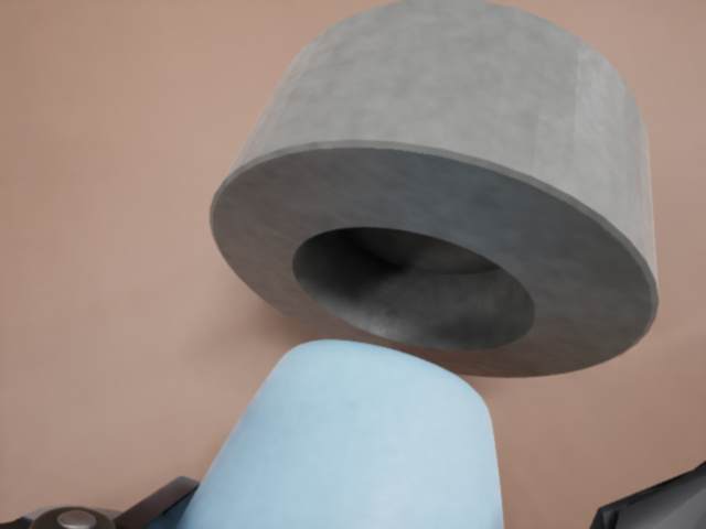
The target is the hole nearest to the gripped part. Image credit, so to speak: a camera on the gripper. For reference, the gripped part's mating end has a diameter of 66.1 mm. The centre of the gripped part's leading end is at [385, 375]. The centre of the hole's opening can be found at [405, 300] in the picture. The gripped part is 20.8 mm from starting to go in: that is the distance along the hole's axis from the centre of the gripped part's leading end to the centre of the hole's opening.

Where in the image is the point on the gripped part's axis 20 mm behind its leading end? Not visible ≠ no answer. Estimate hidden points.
[365, 453]

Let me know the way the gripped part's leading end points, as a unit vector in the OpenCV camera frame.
[0.28, -0.83, 0.48]

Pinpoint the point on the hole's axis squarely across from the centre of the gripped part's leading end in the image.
[387, 371]

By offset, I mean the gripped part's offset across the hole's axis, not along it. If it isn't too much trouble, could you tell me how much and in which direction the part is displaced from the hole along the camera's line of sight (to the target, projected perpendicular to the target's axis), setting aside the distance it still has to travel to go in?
4.4 mm away from the camera

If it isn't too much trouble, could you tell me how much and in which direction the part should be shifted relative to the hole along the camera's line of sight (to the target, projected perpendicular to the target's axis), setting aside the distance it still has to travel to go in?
4.4 mm toward the camera

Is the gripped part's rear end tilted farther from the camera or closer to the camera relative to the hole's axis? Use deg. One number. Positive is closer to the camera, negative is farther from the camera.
0.7

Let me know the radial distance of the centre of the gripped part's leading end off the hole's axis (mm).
4.4
